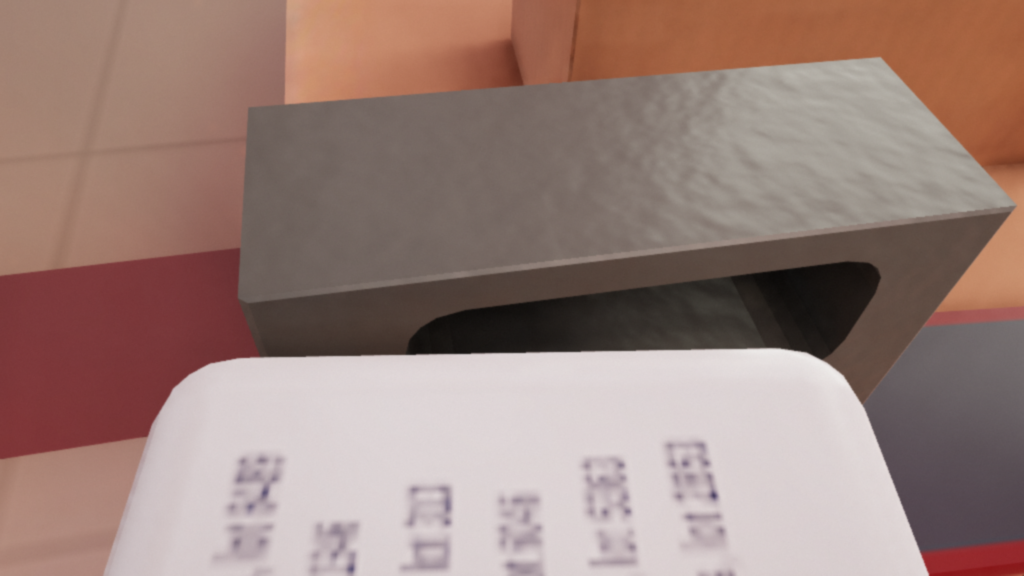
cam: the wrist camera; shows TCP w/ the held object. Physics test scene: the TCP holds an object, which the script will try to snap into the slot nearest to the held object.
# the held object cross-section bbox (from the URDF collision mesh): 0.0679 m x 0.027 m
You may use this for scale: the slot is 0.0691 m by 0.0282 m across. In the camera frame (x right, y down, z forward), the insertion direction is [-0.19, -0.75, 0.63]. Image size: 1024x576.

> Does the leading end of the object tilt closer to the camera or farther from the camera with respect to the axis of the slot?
farther
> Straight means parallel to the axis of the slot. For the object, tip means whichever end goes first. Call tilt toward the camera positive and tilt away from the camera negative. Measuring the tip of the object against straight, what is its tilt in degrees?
-2°
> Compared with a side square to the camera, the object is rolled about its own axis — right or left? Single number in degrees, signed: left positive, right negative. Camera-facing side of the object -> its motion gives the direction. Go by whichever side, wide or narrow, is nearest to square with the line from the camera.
-1
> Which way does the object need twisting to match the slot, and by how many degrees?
Clockwise, 2°
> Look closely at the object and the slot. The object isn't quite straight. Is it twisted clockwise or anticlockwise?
anticlockwise
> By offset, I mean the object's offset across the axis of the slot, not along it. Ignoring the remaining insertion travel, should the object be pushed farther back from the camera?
Yes.
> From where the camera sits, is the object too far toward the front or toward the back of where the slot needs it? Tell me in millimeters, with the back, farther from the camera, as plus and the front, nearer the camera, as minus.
-23.5 mm
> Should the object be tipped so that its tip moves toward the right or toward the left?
Its tip should move toward the left.
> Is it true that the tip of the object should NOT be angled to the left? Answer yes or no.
no
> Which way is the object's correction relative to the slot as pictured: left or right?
Right
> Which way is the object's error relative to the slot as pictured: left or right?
Left
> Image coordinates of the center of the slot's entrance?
(645, 347)
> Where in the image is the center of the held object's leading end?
(509, 394)
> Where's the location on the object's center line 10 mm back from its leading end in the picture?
(512, 479)
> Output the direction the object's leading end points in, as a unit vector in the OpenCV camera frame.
[-0.03, -0.77, 0.64]
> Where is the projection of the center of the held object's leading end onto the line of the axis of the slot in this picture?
(680, 438)
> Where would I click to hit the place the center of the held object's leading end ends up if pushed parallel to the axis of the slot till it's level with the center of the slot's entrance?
(486, 290)
